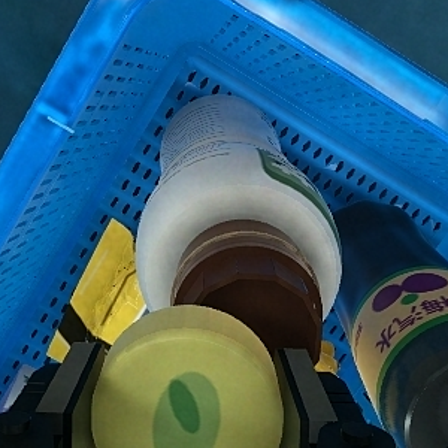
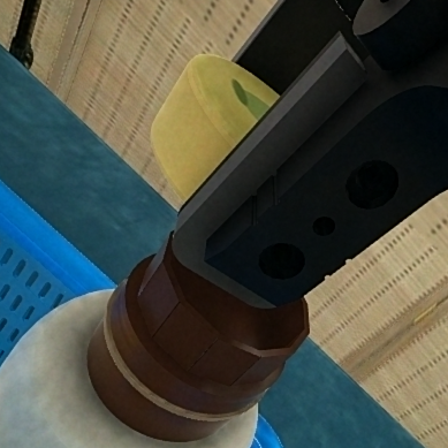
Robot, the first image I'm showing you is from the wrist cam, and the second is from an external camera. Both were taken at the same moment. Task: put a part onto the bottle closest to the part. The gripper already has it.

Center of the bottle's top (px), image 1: (252, 339)
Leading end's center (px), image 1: (188, 386)
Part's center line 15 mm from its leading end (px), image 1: (186, 423)
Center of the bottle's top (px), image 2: (245, 285)
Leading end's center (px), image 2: (241, 194)
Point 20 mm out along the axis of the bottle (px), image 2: (305, 217)
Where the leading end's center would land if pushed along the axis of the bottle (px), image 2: (218, 225)
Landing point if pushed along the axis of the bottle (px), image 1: (189, 364)

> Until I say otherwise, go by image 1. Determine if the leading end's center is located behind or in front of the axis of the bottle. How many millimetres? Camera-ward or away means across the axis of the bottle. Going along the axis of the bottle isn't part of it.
Behind, 6 mm

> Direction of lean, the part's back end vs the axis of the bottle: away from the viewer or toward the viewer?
Toward

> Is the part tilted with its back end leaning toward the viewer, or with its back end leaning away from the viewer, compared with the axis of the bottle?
Toward

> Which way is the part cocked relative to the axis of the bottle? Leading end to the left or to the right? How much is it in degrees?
Right, 1°
